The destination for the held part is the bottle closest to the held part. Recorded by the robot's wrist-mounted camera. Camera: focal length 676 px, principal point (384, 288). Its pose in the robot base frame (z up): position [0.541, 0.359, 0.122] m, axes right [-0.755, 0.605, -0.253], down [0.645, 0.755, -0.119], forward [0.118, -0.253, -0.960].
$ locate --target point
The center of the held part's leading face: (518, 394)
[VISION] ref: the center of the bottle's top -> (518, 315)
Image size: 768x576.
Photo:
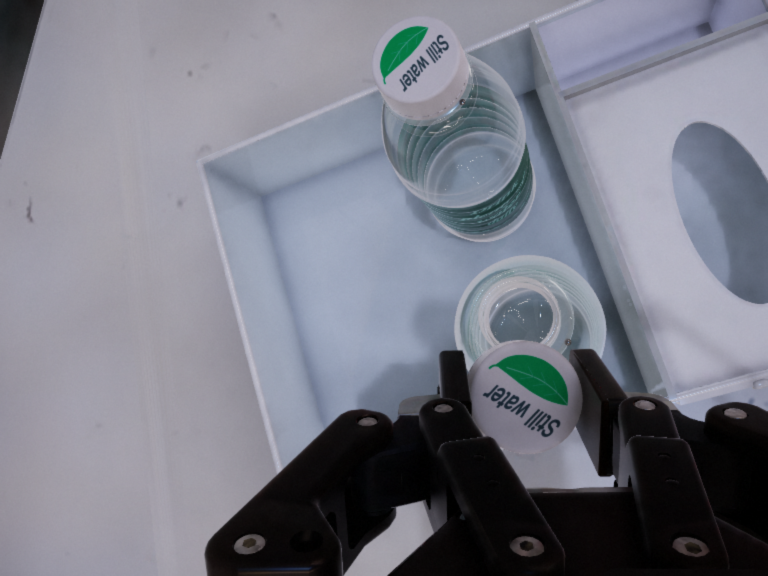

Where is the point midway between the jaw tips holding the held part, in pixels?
(515, 381)
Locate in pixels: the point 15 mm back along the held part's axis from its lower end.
(526, 397)
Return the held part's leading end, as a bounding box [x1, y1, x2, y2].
[464, 340, 572, 449]
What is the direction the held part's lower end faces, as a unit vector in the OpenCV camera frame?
[0.04, 0.11, 0.99]
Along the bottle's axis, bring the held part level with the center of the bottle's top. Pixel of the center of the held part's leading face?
(519, 393)
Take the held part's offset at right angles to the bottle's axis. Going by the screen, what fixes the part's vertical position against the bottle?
Bring it higher
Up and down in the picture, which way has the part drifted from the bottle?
Down
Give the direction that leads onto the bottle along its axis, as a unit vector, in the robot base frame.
[0.00, 0.00, -1.00]
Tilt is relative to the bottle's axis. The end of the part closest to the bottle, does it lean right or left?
It leans left.
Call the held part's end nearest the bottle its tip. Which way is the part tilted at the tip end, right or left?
Left
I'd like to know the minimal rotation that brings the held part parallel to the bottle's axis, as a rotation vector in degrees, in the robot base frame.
[8, 9, 0]
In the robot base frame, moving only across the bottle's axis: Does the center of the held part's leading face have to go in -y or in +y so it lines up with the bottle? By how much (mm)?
-y, 19 mm
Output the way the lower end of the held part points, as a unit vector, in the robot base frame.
[0.15, -0.14, -0.98]
